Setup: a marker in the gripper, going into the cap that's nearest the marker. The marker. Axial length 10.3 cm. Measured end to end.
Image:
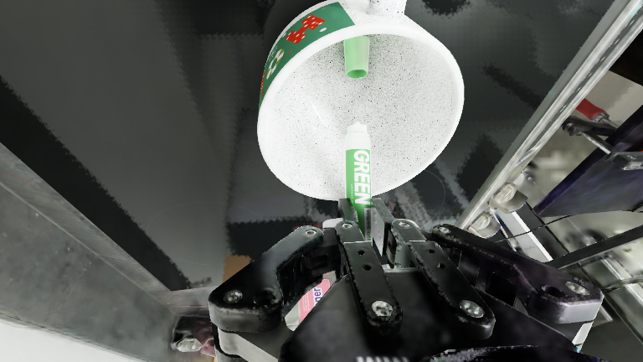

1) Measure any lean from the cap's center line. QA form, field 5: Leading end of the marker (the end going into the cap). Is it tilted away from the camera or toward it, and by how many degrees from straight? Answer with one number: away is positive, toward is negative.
4.8°
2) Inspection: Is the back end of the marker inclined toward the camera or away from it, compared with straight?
The back end is inclined 4.8° toward the camera.
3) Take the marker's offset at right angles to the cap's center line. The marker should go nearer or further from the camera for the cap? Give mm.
Further, 4.8 mm.
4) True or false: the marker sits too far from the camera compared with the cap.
False
